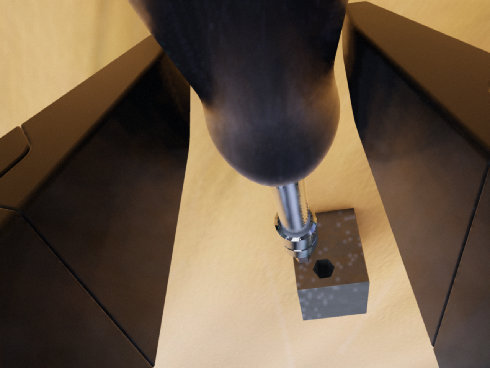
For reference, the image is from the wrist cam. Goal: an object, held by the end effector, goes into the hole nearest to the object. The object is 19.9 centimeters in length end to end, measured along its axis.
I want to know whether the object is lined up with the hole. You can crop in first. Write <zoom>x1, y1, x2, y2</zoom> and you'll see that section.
<zoom>230, 180, 360, 310</zoom>
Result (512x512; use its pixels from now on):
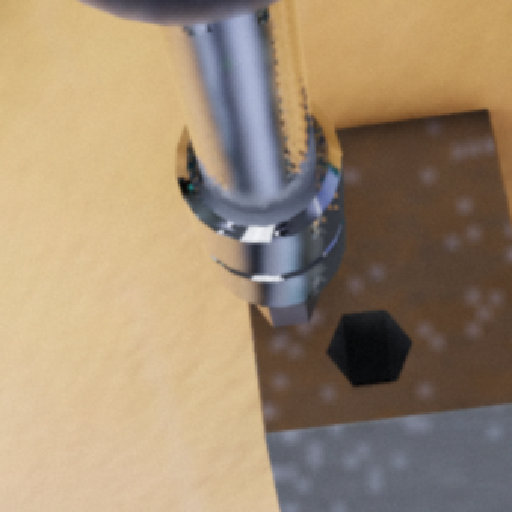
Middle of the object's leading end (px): (287, 296)
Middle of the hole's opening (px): (369, 347)
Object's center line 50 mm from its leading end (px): (254, 146)
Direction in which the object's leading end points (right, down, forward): [0.15, 0.36, 0.92]
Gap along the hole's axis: 16 mm
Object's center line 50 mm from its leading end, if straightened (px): (245, 30)
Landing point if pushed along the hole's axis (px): (297, 361)
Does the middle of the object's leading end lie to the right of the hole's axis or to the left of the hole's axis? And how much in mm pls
Left, 8 mm
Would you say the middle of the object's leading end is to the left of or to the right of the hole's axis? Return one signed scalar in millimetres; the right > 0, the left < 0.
-8
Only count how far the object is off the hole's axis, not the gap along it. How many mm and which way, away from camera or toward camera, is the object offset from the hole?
1 mm toward the camera.
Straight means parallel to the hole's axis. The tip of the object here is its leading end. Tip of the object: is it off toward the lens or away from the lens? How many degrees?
Away from the lens, 12°
